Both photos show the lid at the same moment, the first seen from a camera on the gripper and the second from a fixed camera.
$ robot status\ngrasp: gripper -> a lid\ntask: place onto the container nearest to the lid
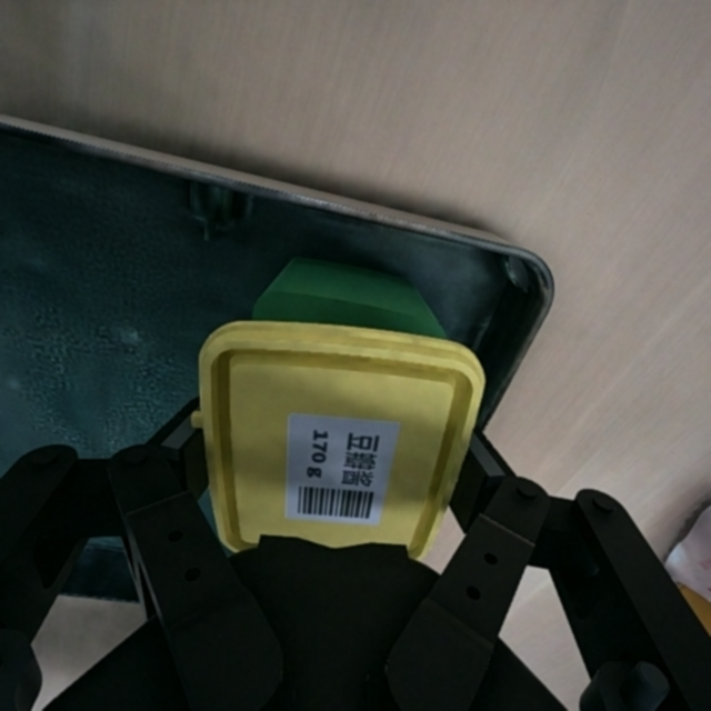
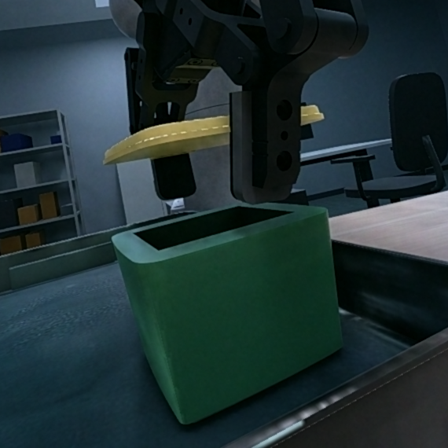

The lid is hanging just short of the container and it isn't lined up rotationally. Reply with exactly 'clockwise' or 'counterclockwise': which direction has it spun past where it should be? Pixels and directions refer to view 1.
counterclockwise

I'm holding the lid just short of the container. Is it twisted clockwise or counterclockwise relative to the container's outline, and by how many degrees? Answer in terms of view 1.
Counterclockwise, 8 degrees.

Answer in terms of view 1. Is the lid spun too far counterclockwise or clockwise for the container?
Counterclockwise

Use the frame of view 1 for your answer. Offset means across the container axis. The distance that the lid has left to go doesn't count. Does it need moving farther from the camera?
Yes.
